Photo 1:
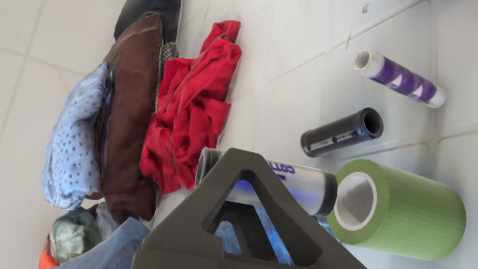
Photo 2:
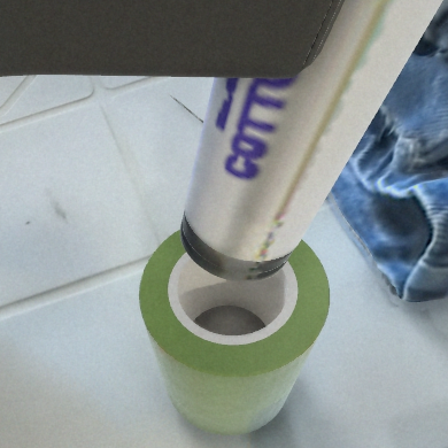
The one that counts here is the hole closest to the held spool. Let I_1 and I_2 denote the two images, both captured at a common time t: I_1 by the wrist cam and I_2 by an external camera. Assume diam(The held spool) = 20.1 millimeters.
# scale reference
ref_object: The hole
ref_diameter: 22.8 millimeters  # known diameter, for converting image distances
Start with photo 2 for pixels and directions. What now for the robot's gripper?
Tilt the held spool's back end 13° left and 7° towards the camera, pivoting on its leading end. Then guide it straight in.
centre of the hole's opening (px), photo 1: (354, 200)
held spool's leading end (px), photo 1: (327, 194)
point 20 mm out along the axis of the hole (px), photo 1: (319, 191)
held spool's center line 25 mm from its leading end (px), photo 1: (273, 184)
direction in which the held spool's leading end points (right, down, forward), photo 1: [0.96, 0.20, 0.21]
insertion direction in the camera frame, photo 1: [0.86, 0.26, 0.44]
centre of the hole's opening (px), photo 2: (231, 286)
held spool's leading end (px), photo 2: (234, 238)
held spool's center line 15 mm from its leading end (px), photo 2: (262, 169)
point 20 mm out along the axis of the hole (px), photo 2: (235, 224)
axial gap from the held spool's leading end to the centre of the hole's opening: 15.8 mm
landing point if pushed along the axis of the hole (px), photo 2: (231, 285)
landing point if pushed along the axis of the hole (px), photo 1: (354, 201)
